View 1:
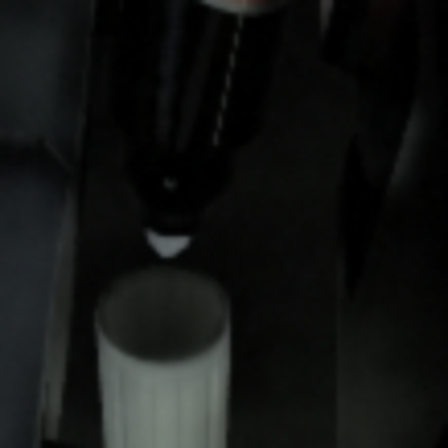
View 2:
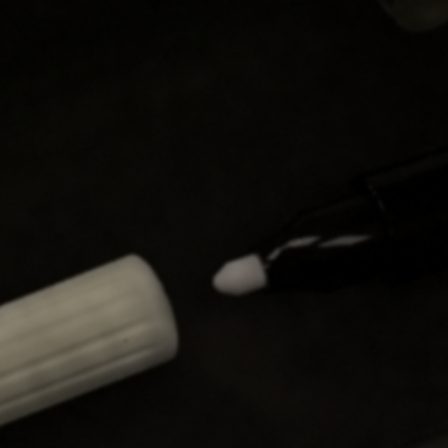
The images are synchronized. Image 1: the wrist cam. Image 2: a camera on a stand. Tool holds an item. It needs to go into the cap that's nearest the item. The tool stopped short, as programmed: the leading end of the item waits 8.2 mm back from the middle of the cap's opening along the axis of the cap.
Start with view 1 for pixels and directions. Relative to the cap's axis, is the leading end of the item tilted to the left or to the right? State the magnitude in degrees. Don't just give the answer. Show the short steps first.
Leading end at (166, 252)
20 mm back along its center line: (186, 105)
If it were straight, that would be at (163, 95)
The difference has a component of 22.2 px to the right
At about 11.25 px/mm, that's 22.2 / 11.25 = 2.0 mm
Its rear end leans asin(2.0 / 20) = 6° that way, so its leading end points to the left
=> left, 6°
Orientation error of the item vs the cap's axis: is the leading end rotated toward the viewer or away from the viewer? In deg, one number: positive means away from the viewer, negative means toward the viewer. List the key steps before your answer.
If it were straight, the item would be seen about 44° from end-on
It's seen about 40° from end-on
Its rear end leans 44 - 40 = 4° toward the viewer, so its leading end points away from the viewer
=> 4
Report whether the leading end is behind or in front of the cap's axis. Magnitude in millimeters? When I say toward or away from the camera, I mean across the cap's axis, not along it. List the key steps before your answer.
View 1: leading end at (166, 252), cap at (163, 309)
View 2: leading end at (213, 285), cap at (152, 306)
Let g be the gap along the axis, d the offset away from view 1's camera, and s the offset to the right in view 1
s ≈ 0.4 mm
In view 1 it looks 5.5 mm out along the axis: 0.67 g + 0.74 d = 5.5
In view 2 it looks 7.8 mm out along the axis: 0.95 g - 0.27 d + 0.18 s = 7.8
Solving: g = 8.1 mm, d = 0.1 mm
=> behind, 0.1 mm
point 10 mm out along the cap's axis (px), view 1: (161, 239)
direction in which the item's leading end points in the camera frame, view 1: [-0.10, 0.69, 0.72]
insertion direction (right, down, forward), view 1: [0.00, 0.74, 0.67]
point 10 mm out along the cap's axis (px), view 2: (224, 278)
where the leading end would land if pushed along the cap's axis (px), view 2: (154, 309)
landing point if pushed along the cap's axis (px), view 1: (167, 309)
